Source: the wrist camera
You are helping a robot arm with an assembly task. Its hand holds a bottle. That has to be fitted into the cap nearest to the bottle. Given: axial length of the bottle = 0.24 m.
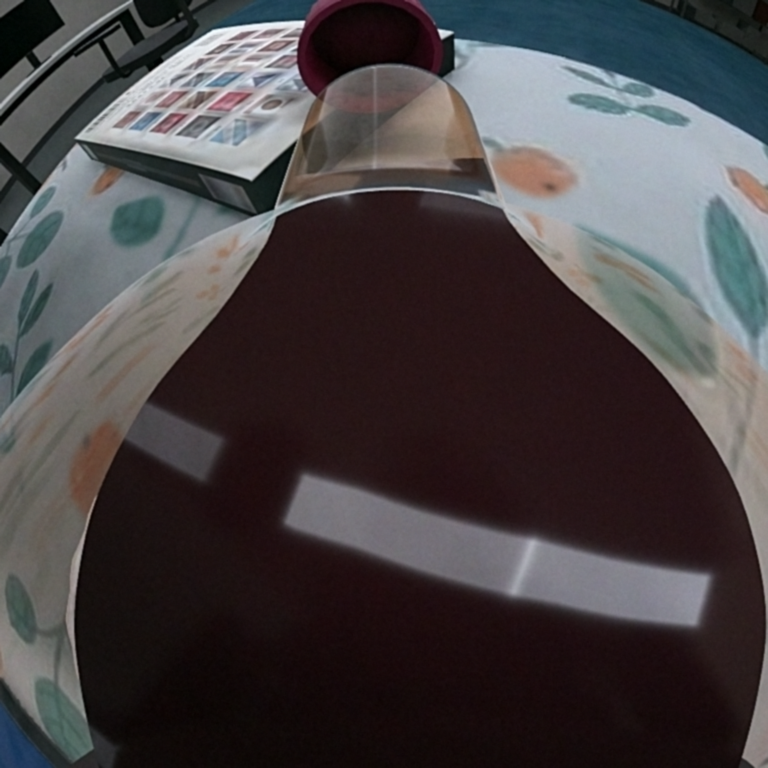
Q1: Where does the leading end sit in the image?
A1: (389, 140)
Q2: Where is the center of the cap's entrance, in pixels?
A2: (370, 57)
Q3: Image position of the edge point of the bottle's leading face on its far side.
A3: (399, 202)
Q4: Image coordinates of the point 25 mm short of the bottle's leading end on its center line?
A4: (394, 262)
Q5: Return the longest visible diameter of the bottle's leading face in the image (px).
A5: 172
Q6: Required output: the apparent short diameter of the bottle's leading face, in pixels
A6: 139
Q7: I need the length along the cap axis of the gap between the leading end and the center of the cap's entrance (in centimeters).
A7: 3.42
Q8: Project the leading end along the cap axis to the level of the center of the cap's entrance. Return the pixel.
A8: (371, 56)
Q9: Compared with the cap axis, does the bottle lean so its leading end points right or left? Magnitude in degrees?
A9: 3.8 degrees right
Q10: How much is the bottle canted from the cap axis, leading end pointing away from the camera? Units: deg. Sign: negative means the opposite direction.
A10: 5.8
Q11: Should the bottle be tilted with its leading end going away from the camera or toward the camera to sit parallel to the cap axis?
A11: Toward
